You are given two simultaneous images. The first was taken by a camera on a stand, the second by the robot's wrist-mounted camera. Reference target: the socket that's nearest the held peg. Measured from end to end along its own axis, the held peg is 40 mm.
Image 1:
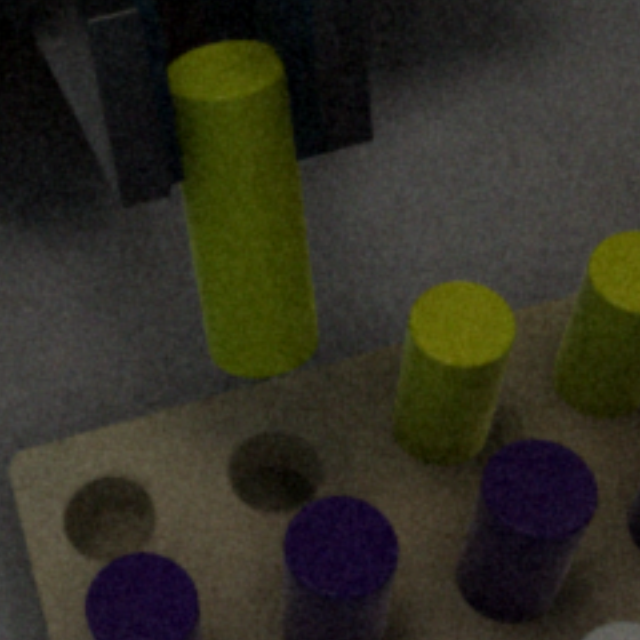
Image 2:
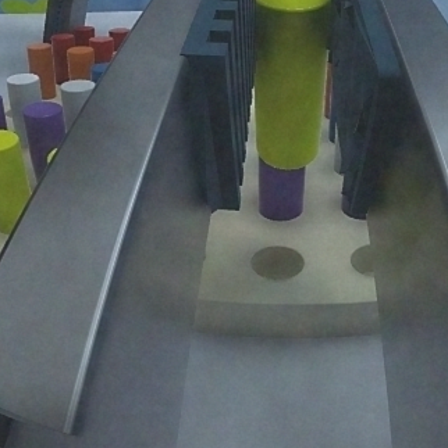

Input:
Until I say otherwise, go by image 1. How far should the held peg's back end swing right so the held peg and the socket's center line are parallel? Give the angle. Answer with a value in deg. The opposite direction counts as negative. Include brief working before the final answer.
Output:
Lower end at (263, 346)
30 mm back along its center line: (235, 145)
If it were straight, that would be at (263, 203)
The difference has a component of 29.9 px left
At about 8.71 px/mm, that's 29.9 / 8.71 = 3.4 mm
Its back end leans asin(3.4 / 30) = 7° that way, so its lower end points right
Answer: +7
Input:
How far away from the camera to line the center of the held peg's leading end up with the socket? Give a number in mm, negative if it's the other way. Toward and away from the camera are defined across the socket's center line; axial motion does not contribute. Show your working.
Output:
Image 1: lower end at (263, 346), socket at (274, 470)
Image 2: lower end at (287, 146), socket at (277, 261)
Let g be the gap along the axis, d the offset away from image 1's camera, and s the offset to the right in image 1
s ≈ -1.7 mm
In image 1 it looks 16.3 mm out along the axis: 0.46 g + 0.89 d + 0.01 s = 16.3
In image 2 it looks 26.7 mm out along the axis: 0.73 g - 0.64 d + 0.23 s = 26.7
Solving: g = 36.6 mm, d = -0.6 mm
Answer: +0.6
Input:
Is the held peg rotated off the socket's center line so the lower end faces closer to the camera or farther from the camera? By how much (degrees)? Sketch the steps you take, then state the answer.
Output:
Lower end at (263, 346)
30 mm back along its center line: (235, 145)
If it were straight, that would be at (263, 203)
The difference has a component of 69.0 px farther from the camera
At about 6.75 px/mm, that's 69.0 / 6.75 = 10.2 mm
Its back end leans asin(10.2 / 30) = 20° that way, so its lower end points closer to the camera
Answer: 20° closer
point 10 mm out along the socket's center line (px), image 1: (275, 439)
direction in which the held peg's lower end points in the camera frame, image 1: [0.19, 0.78, 0.60]
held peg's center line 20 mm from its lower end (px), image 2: (289, 80)
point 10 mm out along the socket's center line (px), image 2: (278, 234)
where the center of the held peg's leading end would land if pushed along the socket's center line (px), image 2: (284, 262)
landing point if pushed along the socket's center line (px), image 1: (263, 473)
